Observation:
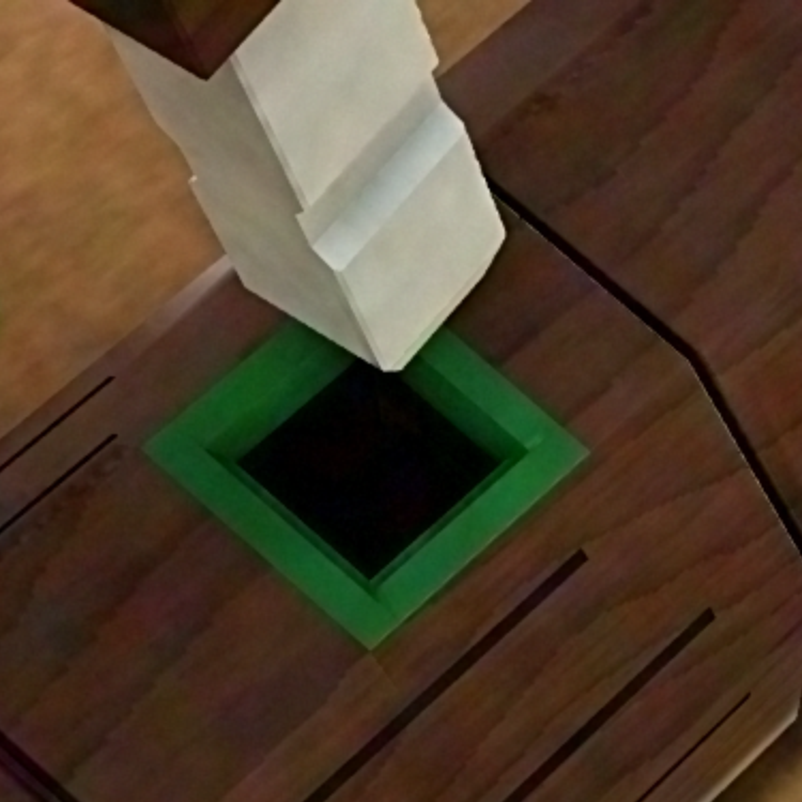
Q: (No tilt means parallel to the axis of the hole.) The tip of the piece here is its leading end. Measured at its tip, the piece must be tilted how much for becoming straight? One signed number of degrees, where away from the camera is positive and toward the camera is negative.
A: +4°
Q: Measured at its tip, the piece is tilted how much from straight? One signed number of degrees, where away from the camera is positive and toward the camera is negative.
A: -4°
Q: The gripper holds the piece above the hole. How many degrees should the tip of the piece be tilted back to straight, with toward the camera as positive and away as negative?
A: -4°
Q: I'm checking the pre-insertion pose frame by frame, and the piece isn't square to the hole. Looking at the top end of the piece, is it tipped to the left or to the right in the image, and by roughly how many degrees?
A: To the left, about 14°
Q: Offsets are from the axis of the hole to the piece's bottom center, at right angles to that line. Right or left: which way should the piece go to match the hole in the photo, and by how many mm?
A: Left, 2.2 mm
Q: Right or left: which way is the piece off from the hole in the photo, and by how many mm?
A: Right, 2.2 mm
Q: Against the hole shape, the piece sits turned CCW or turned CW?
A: CCW
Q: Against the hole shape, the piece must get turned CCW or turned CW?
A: CW
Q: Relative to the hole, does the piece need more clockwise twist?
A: Yes.
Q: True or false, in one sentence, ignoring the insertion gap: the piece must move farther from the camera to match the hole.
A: False, it must not move farther from the camera.
